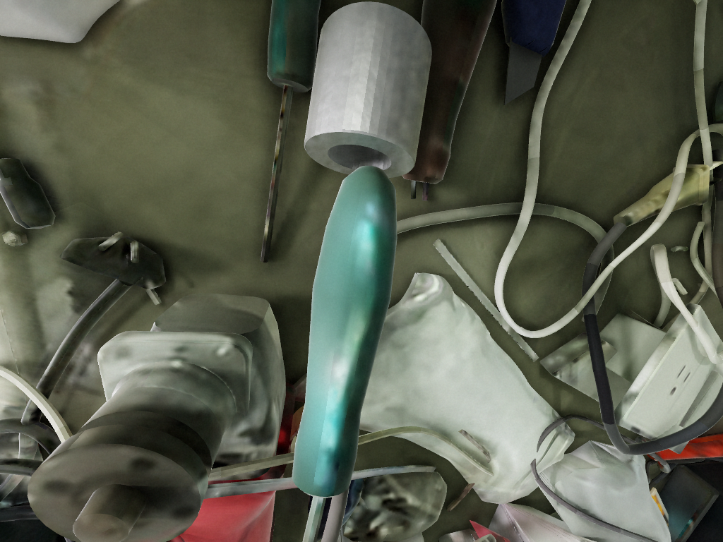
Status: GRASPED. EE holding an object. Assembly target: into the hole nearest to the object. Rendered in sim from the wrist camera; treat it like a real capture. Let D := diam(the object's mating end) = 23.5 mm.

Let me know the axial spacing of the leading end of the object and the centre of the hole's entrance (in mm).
1.4
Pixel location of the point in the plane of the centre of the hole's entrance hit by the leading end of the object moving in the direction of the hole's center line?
(373, 167)
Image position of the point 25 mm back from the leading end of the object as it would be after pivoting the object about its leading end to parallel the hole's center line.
(363, 233)
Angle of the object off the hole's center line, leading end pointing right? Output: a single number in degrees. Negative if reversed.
2
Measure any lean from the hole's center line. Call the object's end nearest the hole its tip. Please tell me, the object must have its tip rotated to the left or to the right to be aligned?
To the left.
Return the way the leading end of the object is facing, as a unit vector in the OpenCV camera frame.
[0.18, -0.97, 0.16]
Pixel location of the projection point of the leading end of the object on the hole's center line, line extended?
(358, 163)
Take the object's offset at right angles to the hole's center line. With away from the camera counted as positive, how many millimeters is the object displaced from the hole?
6.0 mm
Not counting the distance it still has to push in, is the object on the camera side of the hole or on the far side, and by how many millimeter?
On the far side, 6.0 mm.
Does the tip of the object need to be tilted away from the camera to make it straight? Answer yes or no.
no
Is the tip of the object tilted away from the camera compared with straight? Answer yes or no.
yes
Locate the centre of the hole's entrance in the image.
(359, 159)
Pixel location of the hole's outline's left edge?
(327, 154)
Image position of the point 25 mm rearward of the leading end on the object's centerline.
(361, 230)
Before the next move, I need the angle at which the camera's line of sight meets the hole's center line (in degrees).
69
